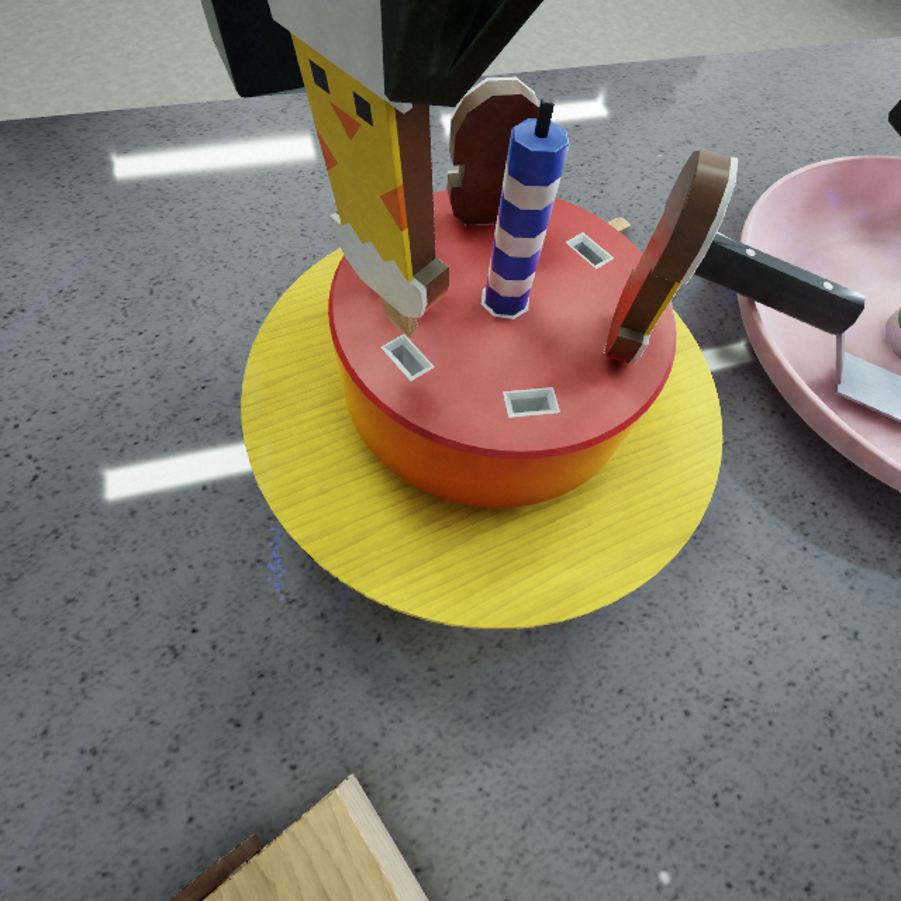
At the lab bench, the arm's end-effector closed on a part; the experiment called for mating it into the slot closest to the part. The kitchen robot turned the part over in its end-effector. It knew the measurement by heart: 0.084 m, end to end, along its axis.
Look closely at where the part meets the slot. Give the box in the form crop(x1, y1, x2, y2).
crop(220, 180, 460, 420)
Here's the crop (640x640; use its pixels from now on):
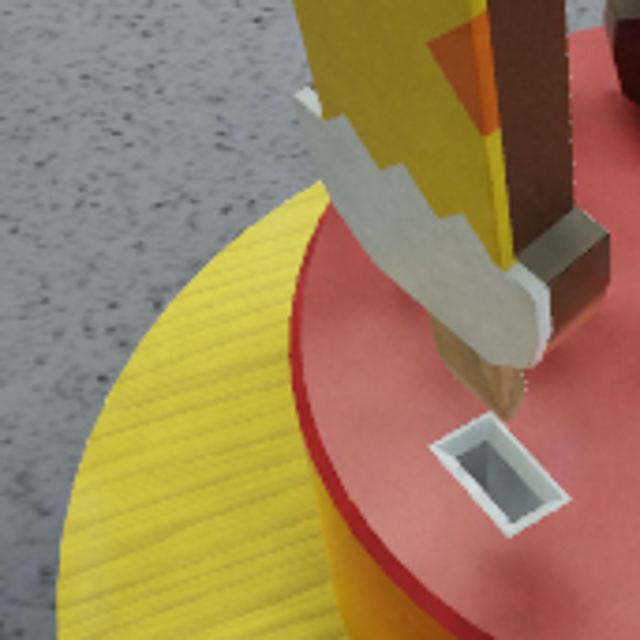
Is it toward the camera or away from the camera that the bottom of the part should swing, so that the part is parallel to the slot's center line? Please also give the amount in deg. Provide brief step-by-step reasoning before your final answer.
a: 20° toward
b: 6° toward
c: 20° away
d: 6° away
If it were straight, the part would be seen about 40° from end-on
It's seen about 34° from end-on
Its rear end leans 40 - 34 = 6° toward the camera, so its bottom points away from the camera
So: b
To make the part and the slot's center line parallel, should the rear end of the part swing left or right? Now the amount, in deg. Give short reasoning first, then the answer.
Bottom at (485, 396)
30 mm back along its center line: (448, 163)
If it were straight, that would be at (478, 128)
The difference has a component of 30.8 px left
At about 13.68 px/mm, that's 30.8 / 13.68 = 2.3 mm
Its rear end leans asin(2.3 / 30) = 4° that way, so its bottom points right
So: Right, 4°
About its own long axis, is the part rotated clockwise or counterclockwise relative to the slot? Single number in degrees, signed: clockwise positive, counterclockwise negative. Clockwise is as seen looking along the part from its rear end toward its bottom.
-7
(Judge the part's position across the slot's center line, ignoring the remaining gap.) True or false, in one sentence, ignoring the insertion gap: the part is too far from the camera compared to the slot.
False, it is not too far from the camera.
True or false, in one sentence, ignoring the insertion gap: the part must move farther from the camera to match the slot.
True, it must move farther from the camera.
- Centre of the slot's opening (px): (499, 473)
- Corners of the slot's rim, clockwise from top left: (442, 448), (488, 422), (556, 497), (510, 525)
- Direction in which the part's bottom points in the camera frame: [0.00, 0.35, 0.94]
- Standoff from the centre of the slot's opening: 15.0 mm
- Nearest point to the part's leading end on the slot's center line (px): (498, 375)
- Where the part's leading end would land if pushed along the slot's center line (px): (487, 493)
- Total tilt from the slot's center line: 8°
